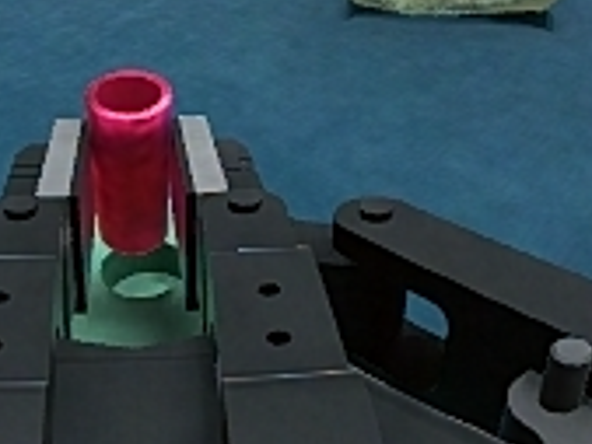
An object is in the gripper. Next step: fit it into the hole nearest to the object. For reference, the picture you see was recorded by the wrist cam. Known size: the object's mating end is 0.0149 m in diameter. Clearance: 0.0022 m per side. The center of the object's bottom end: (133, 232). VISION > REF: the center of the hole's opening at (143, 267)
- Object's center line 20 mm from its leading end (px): (130, 159)
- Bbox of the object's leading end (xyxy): [98, 209, 168, 256]
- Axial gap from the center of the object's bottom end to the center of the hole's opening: 0.0139 m
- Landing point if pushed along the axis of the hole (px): (140, 279)
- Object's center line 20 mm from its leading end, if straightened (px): (122, 154)
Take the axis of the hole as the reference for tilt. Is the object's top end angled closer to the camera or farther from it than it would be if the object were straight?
It's angled closer to the camera.
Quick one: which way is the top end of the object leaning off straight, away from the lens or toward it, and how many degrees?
Toward the lens, 6°
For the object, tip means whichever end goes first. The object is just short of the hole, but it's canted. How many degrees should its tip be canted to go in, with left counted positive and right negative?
-4°
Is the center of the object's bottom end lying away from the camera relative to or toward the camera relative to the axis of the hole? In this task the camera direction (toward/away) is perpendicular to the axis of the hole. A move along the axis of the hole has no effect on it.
Toward
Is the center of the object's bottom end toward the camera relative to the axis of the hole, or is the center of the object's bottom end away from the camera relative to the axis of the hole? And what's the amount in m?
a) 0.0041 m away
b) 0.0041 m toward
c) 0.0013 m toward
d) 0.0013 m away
b
